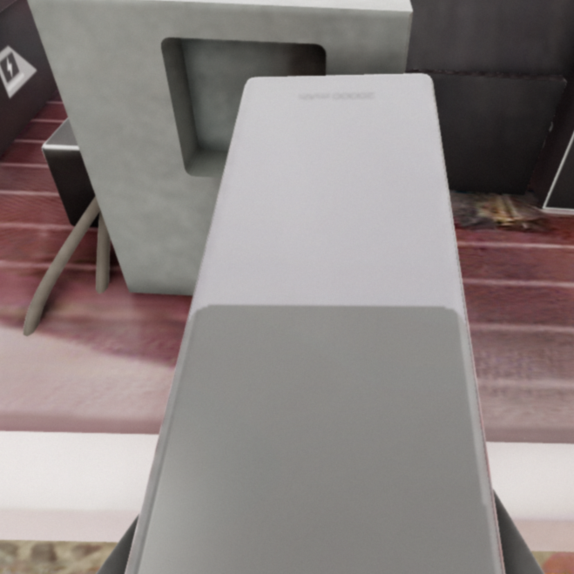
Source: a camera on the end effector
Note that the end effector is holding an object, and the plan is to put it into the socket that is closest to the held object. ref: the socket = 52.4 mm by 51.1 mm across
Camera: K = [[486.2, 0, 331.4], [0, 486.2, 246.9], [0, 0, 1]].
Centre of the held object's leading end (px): [341, 142]
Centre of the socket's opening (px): [249, 116]
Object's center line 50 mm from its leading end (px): [335, 275]
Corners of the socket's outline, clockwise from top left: [158, 36], [326, 44], [323, 182], [186, 176]
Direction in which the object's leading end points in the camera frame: [0.04, -0.80, 0.60]
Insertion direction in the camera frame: [0.04, -0.65, 0.76]
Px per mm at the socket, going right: 2.9
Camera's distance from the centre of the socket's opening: 17.7 cm
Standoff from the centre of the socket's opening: 19.5 mm
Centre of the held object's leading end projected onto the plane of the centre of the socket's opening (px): [342, 114]
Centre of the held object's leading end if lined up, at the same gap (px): [238, 144]
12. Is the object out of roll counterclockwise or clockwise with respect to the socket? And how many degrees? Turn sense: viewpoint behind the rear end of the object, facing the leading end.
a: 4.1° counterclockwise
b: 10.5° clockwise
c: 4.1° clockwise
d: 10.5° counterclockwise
a
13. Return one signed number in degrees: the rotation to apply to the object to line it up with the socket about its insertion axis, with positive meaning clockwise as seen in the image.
4.1
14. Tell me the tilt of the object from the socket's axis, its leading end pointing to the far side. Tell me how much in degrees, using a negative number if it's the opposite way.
-11.6
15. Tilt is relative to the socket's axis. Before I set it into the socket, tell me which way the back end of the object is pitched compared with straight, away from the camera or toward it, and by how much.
Away from the camera by 11.6°
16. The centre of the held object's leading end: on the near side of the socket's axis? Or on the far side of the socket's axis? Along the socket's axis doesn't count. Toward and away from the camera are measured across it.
Near side
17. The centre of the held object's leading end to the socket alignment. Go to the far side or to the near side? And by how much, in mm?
Far side, 9.7 mm
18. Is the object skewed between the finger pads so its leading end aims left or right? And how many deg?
Right, 1.4°
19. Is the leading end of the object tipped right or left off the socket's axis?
Left
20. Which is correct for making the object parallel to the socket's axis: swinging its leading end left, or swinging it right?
Right
